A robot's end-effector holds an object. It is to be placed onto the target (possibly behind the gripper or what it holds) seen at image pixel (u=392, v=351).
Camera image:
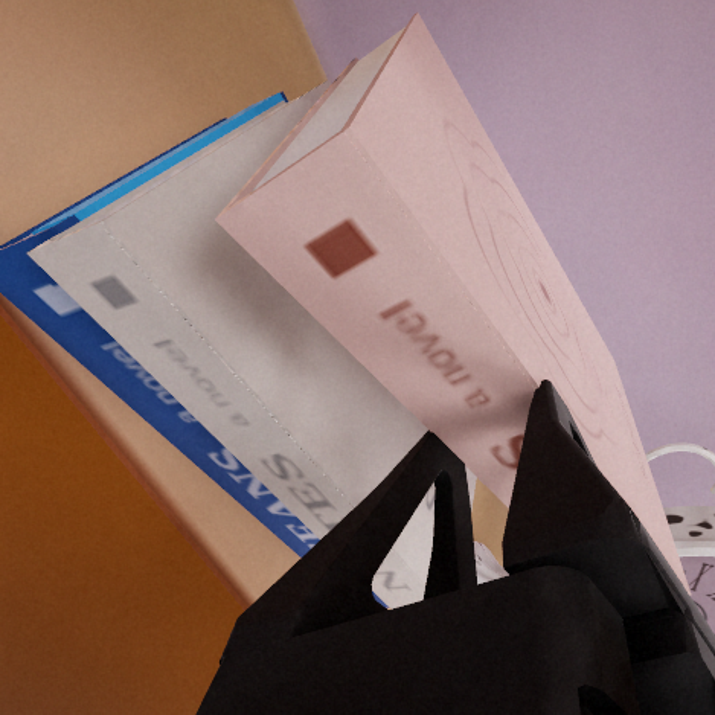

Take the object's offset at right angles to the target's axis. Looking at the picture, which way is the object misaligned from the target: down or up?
Down

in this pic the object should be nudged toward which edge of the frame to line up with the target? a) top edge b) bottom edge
a

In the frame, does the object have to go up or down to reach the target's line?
It has to go up in the frame.

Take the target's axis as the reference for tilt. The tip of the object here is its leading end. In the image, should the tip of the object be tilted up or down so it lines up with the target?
up

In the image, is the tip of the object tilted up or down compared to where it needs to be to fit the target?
down

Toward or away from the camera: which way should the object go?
Away from the camera

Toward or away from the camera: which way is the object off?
Toward the camera

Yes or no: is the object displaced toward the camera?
Yes
